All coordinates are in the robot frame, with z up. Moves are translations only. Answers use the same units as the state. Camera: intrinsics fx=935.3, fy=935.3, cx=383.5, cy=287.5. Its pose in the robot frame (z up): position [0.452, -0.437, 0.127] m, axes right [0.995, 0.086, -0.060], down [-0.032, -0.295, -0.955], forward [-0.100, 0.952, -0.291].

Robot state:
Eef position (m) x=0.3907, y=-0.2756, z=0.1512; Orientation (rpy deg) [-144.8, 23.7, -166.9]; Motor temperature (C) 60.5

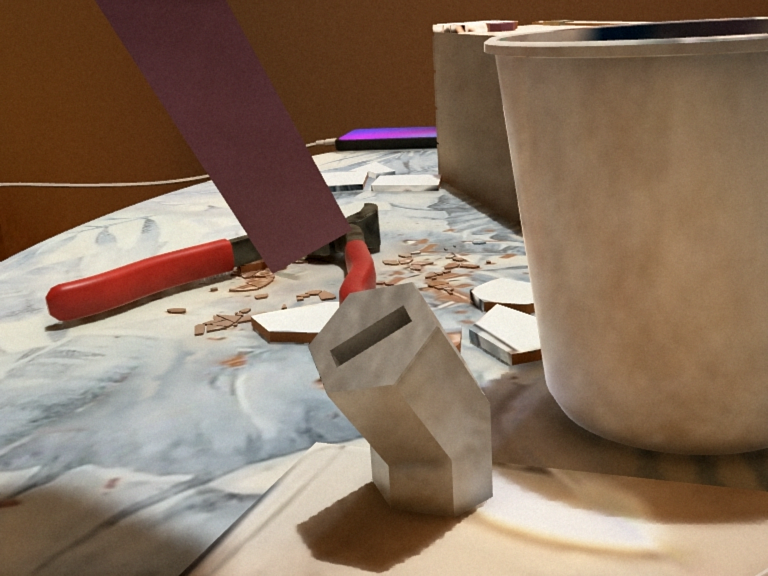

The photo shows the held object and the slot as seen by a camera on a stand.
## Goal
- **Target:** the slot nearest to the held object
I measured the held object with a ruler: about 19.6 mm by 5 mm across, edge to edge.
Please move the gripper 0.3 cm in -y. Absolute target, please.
x=0.3907, y=-0.2786, z=0.1512
